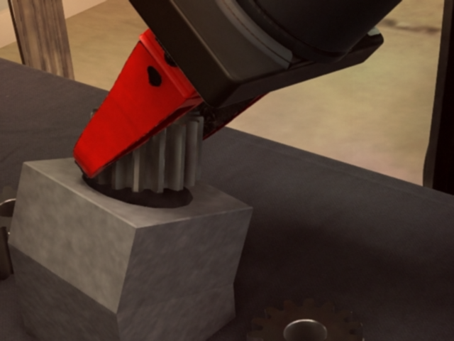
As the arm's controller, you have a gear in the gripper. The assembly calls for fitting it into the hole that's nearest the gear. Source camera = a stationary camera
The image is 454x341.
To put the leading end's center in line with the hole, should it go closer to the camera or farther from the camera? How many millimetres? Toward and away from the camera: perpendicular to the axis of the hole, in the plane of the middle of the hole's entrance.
Closer, 0.5 mm
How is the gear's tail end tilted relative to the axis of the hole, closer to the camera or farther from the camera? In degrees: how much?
Farther, 1 degree
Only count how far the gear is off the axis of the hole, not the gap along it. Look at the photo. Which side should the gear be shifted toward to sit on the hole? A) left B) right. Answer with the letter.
A
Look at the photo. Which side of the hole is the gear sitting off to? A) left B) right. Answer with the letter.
B
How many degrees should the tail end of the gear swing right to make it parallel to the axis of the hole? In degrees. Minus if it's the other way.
+10
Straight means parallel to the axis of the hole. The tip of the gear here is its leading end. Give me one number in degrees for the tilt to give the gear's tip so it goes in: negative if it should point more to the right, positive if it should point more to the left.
+10°
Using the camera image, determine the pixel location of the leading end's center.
(145, 176)
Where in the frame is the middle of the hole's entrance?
(137, 185)
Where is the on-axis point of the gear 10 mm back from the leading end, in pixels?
(146, 151)
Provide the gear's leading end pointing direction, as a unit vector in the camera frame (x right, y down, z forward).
[-0.06, 0.96, 0.28]
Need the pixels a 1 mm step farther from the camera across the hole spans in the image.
0.8
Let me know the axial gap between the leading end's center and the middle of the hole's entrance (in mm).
4.2 mm
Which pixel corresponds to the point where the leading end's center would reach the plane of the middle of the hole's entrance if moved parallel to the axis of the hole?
(142, 186)
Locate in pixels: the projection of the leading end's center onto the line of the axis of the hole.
(140, 175)
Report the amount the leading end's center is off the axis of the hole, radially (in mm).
2.0 mm
